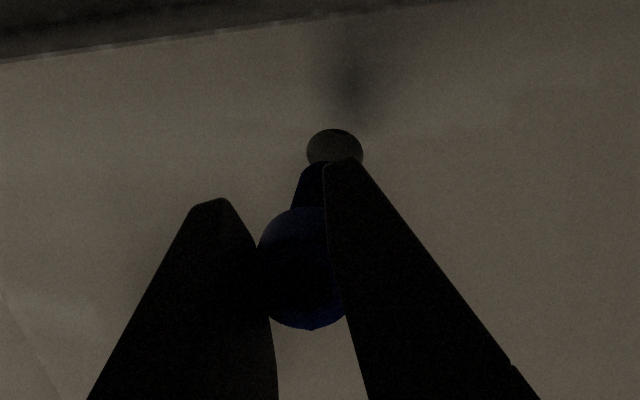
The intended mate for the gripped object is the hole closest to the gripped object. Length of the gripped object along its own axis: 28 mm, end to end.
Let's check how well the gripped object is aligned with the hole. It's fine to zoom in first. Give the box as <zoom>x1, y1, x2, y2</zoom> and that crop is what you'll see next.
<zoom>180, 50, 530, 400</zoom>
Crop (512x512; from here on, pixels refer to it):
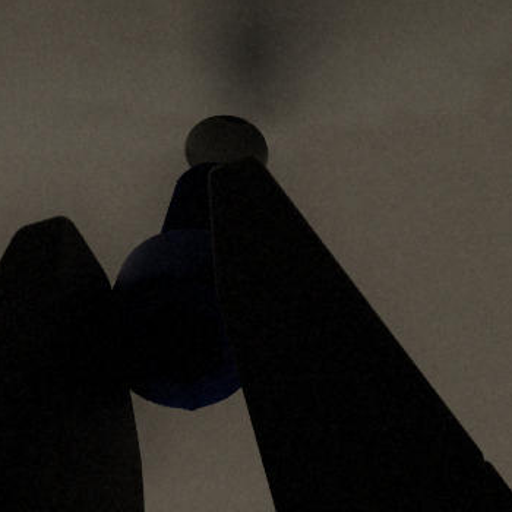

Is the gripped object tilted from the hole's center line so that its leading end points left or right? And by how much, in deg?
0°

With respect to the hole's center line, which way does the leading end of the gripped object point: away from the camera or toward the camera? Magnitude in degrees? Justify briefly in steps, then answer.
Leading end at (213, 196)
20 mm back along its center line: (191, 292)
If it were straight, that would be at (181, 325)
The difference has a component of 31.4 px toward the camera
At about 8.79 px/mm, that's 31.4 / 8.79 = 3.6 mm
Its tail end leans asin(3.6 / 20) = 10° that way, so its leading end points away from the camera
Answer: away, 10°
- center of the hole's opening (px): (226, 152)
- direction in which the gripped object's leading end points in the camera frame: [0.10, -0.43, 0.90]
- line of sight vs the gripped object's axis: 25°
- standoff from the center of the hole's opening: 9.0 mm
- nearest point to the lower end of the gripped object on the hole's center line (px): (215, 198)
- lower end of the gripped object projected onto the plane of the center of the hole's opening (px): (224, 150)
